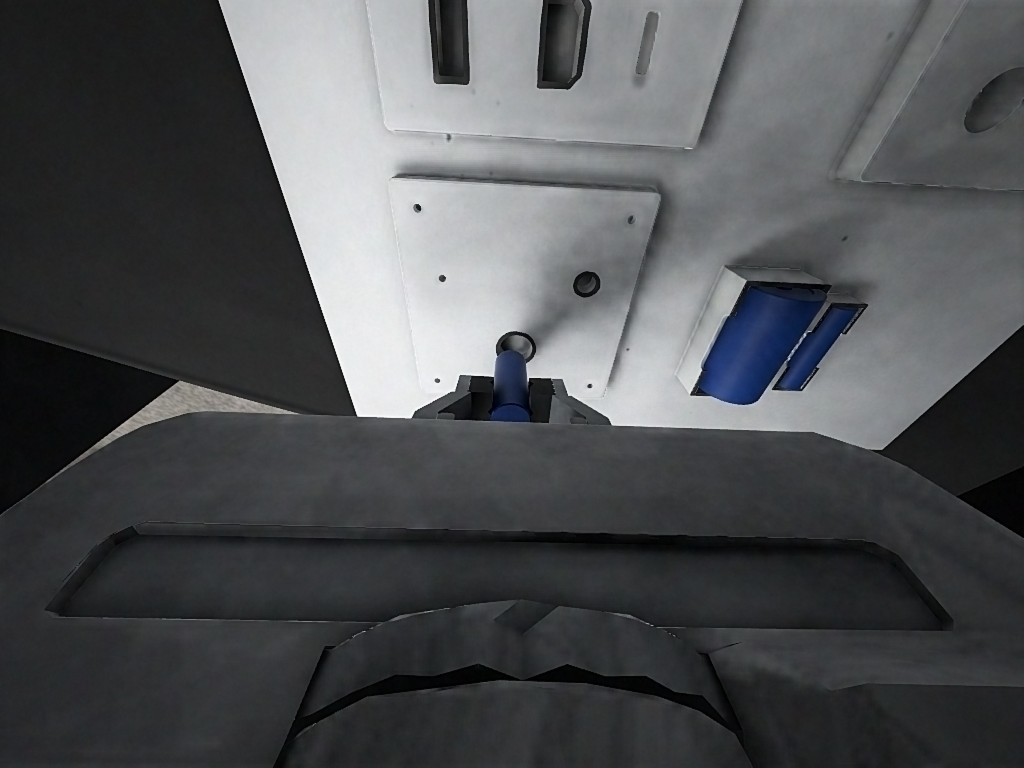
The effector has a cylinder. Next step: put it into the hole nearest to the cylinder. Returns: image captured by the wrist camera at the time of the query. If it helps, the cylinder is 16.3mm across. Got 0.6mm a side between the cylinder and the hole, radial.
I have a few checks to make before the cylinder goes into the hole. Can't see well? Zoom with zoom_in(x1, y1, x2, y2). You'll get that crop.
zoom_in(420, 310, 570, 460)
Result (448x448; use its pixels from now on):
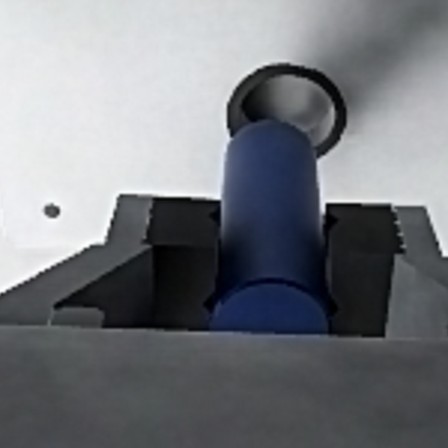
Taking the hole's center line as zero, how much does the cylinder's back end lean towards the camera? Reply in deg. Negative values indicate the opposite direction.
7.3
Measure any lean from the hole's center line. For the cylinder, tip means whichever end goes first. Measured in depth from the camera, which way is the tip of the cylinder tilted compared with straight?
Away from the camera
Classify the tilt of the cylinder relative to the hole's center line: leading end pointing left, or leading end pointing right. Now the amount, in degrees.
0.1° left
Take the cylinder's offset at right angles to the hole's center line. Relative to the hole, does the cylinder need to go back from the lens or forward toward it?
Forward toward the lens, 2.9 mm.
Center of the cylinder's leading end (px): (270, 160)
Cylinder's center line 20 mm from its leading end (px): (270, 217)
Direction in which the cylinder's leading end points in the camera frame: [-0.01, -0.51, 0.86]
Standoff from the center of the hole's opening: 9.3 mm
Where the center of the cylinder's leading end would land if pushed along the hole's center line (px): (270, 132)
